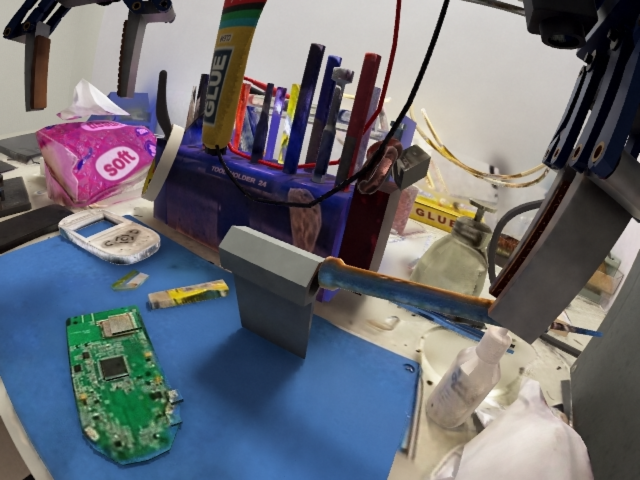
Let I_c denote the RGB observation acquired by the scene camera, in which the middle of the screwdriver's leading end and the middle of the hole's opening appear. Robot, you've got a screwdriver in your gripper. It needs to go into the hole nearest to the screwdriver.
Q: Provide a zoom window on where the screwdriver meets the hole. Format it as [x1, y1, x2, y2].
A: [250, 210, 430, 390]
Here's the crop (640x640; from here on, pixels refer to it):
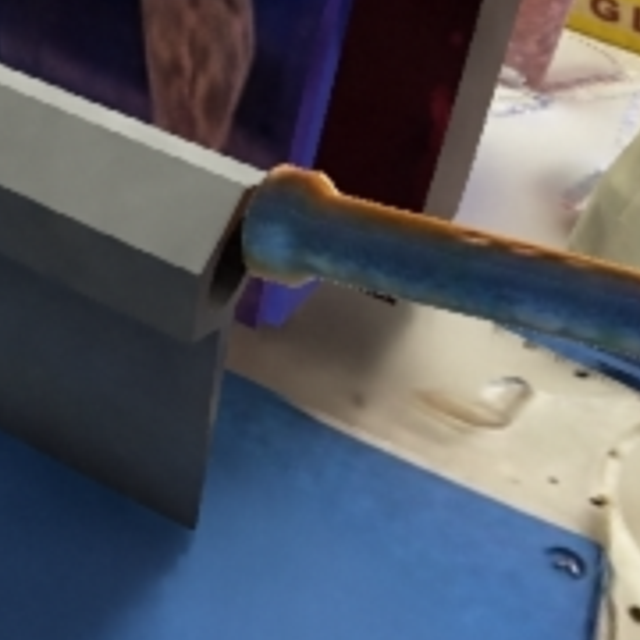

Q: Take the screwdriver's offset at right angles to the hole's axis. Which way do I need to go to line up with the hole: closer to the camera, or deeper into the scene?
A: Deeper into the scene.

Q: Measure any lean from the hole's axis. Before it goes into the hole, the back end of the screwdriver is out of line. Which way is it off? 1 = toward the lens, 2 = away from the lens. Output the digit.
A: 1

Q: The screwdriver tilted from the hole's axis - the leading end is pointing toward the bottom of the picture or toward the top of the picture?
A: down

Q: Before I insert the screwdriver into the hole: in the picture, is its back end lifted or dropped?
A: Lifted
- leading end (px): (263, 219)
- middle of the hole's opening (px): (235, 259)
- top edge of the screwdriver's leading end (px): (280, 163)
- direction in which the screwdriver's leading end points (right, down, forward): [-0.86, -0.18, 0.47]
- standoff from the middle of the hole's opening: 2.3 mm
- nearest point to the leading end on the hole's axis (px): (251, 266)
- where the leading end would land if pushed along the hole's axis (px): (247, 212)
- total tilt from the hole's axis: 13.7°
